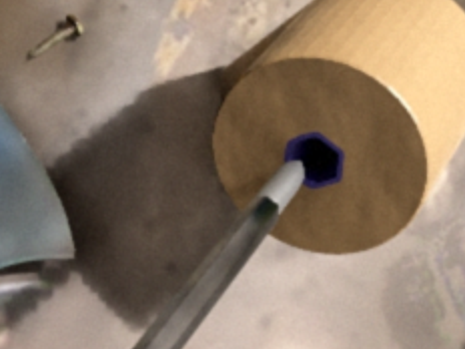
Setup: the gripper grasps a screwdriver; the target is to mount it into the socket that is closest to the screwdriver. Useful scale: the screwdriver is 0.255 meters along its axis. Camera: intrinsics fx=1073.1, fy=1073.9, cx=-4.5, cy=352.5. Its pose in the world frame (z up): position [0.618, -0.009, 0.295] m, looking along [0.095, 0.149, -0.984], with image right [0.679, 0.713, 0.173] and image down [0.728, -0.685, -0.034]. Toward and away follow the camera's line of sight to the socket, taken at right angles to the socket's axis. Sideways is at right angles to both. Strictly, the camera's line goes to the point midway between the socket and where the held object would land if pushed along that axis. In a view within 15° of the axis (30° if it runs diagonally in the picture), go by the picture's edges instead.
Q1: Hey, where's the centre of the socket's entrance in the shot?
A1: (314, 160)
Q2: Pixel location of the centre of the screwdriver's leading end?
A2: (299, 163)
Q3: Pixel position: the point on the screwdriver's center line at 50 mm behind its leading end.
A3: (203, 286)
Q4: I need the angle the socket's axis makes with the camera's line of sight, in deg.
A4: 35°
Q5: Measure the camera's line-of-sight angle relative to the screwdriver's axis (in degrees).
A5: 35°
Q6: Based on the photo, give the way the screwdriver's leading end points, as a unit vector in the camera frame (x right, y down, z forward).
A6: [0.54, -0.58, 0.61]
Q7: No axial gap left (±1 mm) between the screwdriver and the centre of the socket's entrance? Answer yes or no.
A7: Yes
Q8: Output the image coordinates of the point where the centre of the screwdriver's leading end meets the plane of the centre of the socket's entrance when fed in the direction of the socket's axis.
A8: (299, 162)
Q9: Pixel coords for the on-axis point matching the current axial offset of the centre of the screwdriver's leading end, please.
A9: (314, 161)
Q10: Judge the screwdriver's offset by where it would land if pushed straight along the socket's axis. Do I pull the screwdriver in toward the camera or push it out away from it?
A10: Pull it in toward the camera, 3 mm.
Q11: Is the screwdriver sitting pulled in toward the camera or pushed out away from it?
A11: Pushed out away from the camera, 3 mm.
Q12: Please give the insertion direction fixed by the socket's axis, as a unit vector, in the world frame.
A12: [0.00, 0.88, -0.48]
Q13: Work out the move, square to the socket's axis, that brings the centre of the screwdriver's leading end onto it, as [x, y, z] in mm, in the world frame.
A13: [1.5, 1.5, 2.7]
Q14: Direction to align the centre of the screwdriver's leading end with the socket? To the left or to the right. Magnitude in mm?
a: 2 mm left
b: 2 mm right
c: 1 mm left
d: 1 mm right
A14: b
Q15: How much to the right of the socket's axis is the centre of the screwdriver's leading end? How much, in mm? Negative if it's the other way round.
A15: -2
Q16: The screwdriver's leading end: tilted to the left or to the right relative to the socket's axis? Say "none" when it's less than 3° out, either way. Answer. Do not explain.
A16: none
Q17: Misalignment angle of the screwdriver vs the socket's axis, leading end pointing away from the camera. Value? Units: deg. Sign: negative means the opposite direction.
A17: +1
